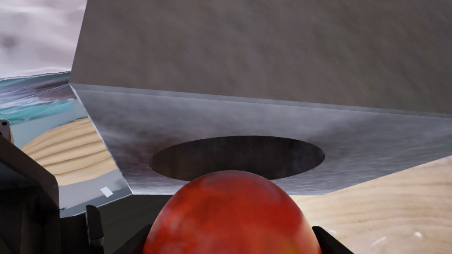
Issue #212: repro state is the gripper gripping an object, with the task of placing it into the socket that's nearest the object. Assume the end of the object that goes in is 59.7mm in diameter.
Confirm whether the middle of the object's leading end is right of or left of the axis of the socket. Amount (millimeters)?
left, 3 mm
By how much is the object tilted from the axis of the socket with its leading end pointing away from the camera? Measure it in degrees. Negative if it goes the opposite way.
-5.5
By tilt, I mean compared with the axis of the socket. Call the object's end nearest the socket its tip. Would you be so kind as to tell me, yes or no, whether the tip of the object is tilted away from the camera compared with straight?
No
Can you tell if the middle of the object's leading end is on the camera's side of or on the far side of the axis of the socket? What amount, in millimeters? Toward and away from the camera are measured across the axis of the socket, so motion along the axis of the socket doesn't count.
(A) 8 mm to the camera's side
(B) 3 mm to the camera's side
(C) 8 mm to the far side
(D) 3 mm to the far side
B
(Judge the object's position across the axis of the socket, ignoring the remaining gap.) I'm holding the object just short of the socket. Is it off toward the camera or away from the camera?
It's off toward the camera.
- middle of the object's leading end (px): (228, 171)
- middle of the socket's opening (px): (236, 166)
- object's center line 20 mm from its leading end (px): (230, 230)
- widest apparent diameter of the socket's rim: 176 px
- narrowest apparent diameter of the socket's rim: 47 px
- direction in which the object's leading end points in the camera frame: [-0.03, -0.95, 0.30]
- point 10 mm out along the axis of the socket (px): (237, 193)
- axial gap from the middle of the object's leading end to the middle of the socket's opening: 2 mm
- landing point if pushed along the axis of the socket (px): (228, 164)
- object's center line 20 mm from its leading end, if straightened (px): (230, 230)
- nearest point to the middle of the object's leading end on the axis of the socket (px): (236, 172)
